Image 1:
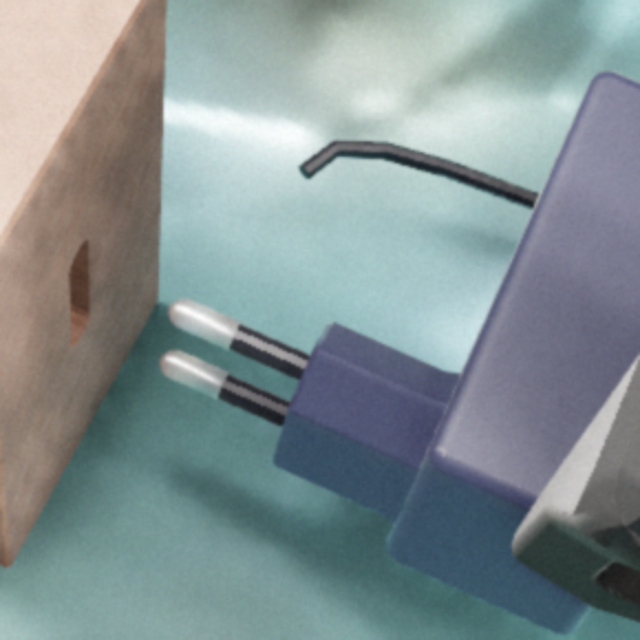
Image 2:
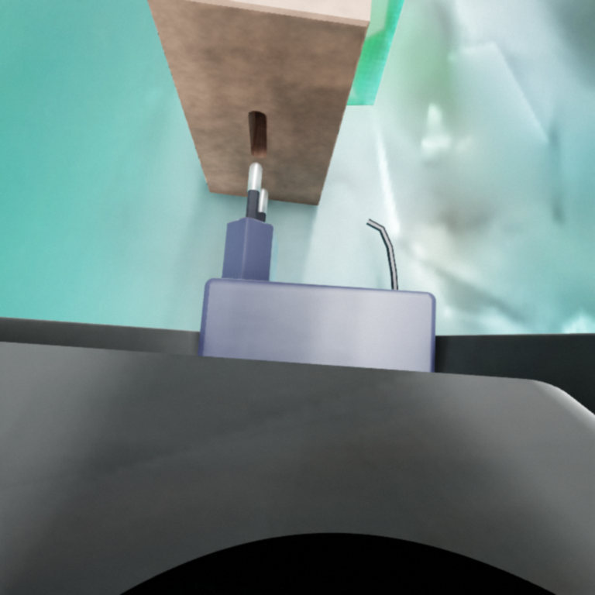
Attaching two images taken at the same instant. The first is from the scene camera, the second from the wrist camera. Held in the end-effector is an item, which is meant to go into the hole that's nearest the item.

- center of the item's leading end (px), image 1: (165, 333)
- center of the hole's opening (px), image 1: (79, 294)
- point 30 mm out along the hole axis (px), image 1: (290, 387)
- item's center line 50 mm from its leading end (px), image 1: (519, 491)
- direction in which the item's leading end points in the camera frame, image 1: [-0.91, -0.40, 0.07]
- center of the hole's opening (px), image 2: (258, 136)
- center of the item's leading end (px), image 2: (259, 177)
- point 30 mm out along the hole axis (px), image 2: (246, 224)
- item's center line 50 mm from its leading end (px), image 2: (246, 331)
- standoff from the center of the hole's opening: 12 mm
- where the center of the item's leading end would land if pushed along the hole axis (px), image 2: (264, 145)
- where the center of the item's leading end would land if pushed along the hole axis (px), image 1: (86, 298)
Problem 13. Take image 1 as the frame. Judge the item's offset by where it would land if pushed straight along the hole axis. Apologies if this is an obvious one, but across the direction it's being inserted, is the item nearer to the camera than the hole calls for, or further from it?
further
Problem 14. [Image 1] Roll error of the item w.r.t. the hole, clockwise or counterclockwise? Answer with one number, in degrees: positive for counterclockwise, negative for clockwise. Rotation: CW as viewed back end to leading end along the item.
5
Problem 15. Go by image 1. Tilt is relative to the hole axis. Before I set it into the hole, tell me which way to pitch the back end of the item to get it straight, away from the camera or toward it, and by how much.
Toward the camera by 5°
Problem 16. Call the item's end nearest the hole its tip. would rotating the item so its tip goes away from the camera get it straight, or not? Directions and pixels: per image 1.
yes
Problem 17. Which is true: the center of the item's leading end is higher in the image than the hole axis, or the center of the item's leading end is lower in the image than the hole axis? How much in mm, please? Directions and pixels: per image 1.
0 mm
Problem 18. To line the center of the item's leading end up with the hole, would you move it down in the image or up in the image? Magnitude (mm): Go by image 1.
0 mm
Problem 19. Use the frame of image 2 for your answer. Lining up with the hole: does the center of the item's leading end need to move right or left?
left
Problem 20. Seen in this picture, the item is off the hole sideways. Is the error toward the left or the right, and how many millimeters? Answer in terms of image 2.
Toward the right, 2 mm
